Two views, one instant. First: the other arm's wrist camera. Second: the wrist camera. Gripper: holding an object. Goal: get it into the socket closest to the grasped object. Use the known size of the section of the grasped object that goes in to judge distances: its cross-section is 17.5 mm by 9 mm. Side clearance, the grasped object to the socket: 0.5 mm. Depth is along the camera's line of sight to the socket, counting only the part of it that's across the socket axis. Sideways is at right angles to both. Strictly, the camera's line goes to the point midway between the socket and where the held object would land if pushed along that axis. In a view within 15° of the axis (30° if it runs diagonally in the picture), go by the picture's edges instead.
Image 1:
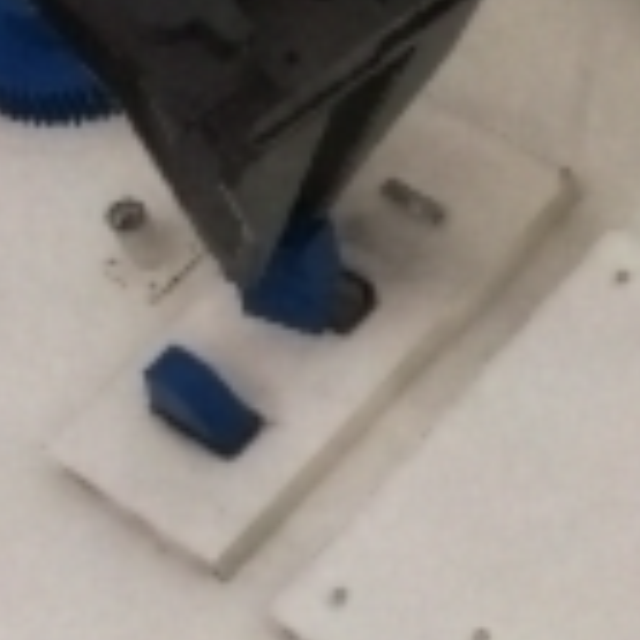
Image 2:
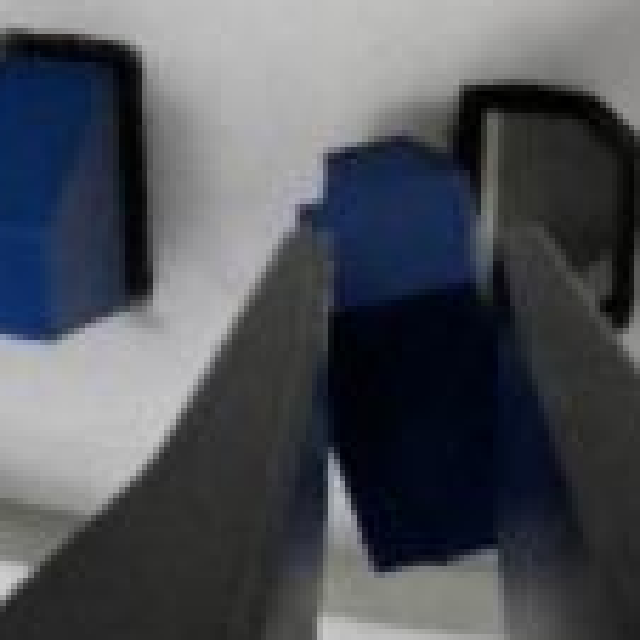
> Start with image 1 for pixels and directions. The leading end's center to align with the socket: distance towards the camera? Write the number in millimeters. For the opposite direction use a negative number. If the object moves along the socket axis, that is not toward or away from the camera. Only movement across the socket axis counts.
-4.3
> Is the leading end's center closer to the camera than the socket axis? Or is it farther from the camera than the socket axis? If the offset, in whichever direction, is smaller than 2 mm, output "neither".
Closer
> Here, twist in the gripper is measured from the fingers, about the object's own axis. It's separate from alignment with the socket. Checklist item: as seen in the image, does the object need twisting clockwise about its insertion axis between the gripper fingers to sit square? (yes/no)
Yes
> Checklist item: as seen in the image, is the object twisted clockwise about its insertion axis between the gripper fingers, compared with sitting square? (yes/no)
No
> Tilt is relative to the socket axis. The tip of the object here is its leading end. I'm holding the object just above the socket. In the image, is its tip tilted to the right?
No
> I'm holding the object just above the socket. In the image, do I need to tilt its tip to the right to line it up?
Yes
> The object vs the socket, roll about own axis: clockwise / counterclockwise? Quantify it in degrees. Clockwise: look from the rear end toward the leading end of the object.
16° counterclockwise
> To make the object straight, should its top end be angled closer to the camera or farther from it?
It should be angled closer to the camera.
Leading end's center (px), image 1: [292, 311]
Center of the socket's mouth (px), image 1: [326, 291]
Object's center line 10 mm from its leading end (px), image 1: [284, 276]
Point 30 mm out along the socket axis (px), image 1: [281, 200]
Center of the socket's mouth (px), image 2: [547, 226]
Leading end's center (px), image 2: [415, 240]
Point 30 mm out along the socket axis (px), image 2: [483, 461]
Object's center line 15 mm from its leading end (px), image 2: [420, 350]
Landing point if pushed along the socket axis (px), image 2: [424, 216]
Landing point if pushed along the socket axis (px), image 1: [298, 321]
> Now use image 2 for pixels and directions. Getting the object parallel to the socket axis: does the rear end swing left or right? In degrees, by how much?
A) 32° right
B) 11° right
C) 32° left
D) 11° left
D
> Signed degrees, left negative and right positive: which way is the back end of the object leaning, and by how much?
+11°
